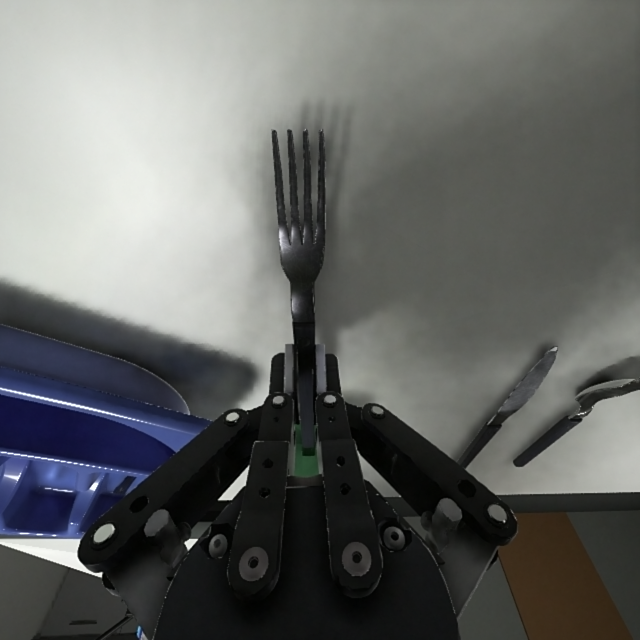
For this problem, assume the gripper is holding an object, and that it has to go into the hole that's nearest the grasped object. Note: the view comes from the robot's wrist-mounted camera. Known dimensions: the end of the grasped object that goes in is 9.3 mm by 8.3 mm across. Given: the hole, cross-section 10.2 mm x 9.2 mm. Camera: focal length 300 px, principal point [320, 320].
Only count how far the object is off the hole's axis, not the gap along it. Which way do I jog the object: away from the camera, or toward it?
toward
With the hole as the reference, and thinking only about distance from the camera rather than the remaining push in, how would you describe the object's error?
Further from the camera than the target
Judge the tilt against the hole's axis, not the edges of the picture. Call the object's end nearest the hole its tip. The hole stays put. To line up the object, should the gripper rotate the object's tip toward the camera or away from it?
Rotate the tip 8° away from the camera.
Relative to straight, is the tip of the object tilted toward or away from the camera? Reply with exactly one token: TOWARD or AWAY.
TOWARD
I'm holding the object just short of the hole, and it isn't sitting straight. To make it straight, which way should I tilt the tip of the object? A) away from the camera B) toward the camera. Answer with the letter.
A
